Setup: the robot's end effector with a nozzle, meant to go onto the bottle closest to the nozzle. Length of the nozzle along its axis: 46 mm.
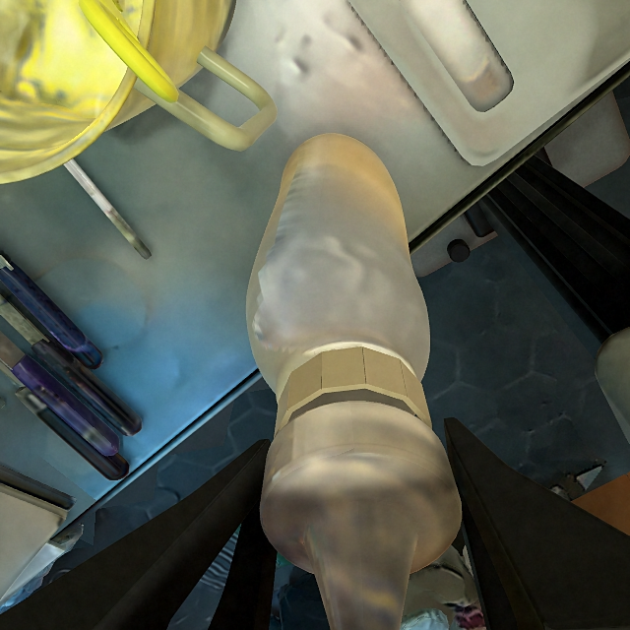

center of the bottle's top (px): (353, 446)
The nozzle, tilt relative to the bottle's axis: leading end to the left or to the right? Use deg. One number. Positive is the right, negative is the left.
3
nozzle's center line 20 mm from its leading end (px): (354, 538)
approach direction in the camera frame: [0.02, -0.52, 0.86]
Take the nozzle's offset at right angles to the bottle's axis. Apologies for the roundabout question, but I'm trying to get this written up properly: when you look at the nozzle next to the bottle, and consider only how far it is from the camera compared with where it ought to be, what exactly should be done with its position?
Move it closer to the camera
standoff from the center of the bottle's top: 2.4 mm
